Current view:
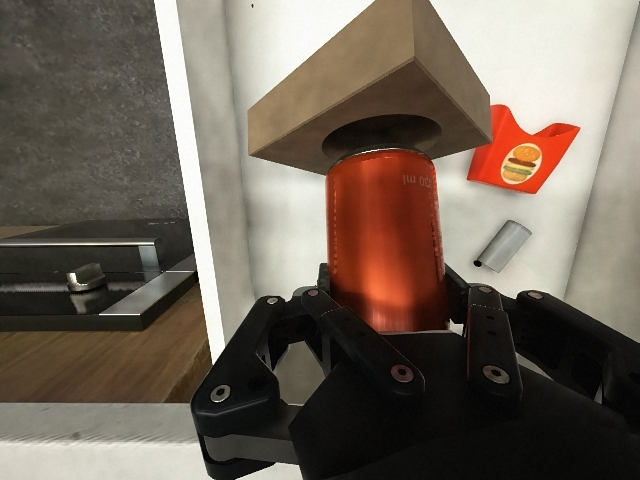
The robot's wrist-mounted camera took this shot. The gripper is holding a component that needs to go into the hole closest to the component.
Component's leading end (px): x=376, y=163
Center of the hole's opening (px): x=378, y=144
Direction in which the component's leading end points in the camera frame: [-0.03, -0.99, 0.14]
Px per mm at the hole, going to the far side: 0.7
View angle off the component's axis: 66°
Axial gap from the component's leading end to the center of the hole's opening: 6.9 mm
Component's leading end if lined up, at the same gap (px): x=379, y=156
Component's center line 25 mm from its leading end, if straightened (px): x=378, y=203
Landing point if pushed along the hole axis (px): x=376, y=153

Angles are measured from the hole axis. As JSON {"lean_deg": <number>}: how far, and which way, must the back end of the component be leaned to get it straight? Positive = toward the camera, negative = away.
{"lean_deg": -5}

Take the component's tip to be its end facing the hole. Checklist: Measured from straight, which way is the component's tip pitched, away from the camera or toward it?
The tip is pitched 5° away from the camera.

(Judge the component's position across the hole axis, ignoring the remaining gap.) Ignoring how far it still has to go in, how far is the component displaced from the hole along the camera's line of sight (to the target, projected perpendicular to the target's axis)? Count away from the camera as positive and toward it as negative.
+12.1 mm

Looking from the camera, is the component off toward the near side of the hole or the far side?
Far side

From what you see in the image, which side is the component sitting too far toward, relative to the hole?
The left

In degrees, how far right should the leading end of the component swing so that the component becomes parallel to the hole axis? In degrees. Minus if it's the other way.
+1

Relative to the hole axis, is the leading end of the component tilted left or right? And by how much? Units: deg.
1° left
